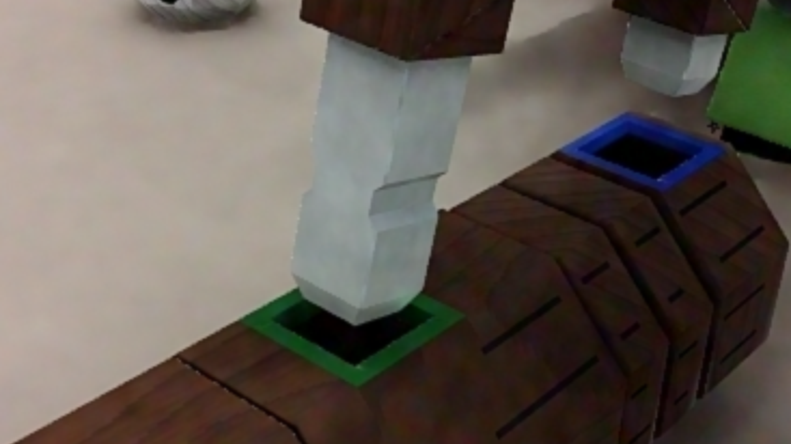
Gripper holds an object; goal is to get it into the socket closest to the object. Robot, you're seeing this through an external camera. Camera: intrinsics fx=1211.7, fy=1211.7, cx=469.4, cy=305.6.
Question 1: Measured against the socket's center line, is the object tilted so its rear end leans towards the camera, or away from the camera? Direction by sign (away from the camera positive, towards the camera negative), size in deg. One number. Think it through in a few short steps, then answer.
If it were straight, the object would be seen about 57° from end-on
It's seen about 65° from end-on
Its rear end leans 65 - 57 = 8° away from the camera, so its leading end points towards the camera
Answer: 8

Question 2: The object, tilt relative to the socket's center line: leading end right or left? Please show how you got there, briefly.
Leading end at (352, 305)
30 mm back along its center line: (396, 71)
If it were straight, that would be at (351, 79)
The difference has a component of 46.0 px right
At about 8.89 px/mm, that's 46.0 / 8.89 = 5.2 mm
Its rear end leans asin(5.2 / 30) = 10° that way, so its leading end points left
Answer: left

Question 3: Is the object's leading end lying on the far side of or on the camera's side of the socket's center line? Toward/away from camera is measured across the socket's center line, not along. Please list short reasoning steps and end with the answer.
Leading end at (352, 305), socket at (353, 317)
Gap along the axis ≈ 5.1 mm
Pushed straight in, it lands at (352, 339)
Its miss has a component of 21.5 px towards the camera
Scale that way ≈ 4.41 px/mm
Offset = 21.5 / 4.41 = 4.9 mm
Answer: camera's side

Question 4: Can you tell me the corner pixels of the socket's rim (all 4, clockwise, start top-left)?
(275, 319), (350, 276), (429, 316), (355, 363)

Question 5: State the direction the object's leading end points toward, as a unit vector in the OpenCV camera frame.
[-0.21, 0.89, 0.40]
